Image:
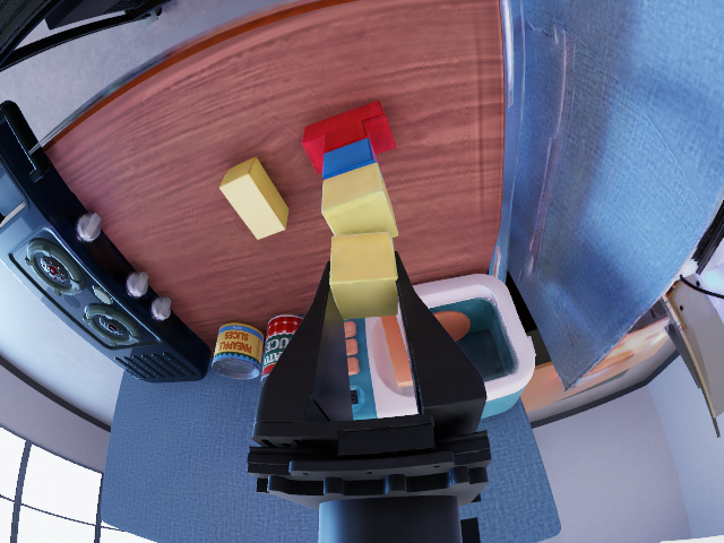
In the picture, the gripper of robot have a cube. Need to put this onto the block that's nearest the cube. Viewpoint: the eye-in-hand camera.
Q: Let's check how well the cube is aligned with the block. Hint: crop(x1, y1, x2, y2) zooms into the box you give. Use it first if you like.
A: crop(280, 150, 450, 320)
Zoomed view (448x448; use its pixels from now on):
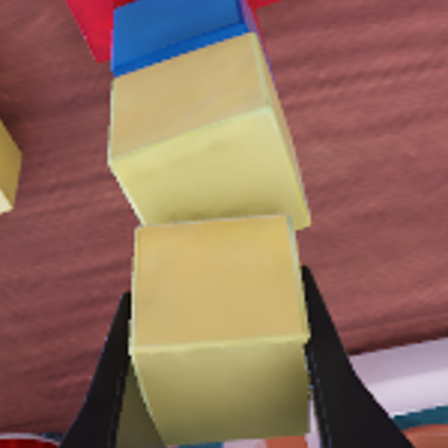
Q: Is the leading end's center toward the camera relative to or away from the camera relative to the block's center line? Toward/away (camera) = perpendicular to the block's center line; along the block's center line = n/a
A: away
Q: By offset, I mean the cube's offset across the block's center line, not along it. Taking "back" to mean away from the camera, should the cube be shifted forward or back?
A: forward
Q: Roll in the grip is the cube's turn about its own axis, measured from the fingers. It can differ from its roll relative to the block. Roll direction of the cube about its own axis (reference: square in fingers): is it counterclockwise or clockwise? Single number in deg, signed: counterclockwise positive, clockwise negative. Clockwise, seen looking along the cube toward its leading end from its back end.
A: -6
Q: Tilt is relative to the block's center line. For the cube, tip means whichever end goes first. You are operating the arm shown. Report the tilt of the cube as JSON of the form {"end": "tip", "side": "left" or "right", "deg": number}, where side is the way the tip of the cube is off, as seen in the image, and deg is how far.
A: {"end": "tip", "side": "right", "deg": 2}
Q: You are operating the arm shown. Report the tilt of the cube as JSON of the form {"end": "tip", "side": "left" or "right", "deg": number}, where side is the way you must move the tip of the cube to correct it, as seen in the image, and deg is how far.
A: {"end": "tip", "side": "left", "deg": 2}
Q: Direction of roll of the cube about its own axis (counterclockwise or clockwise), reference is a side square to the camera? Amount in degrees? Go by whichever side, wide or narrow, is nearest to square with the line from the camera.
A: counterclockwise, 3 degrees
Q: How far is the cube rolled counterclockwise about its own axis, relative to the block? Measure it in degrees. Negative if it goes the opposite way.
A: -14
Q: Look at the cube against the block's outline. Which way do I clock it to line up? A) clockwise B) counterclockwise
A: B
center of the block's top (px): [214, 194]
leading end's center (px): [220, 273]
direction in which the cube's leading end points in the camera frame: [-0.03, -0.76, 0.65]
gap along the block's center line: 3.5 mm
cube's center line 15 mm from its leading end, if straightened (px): [226, 330]
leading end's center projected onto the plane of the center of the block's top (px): [219, 260]
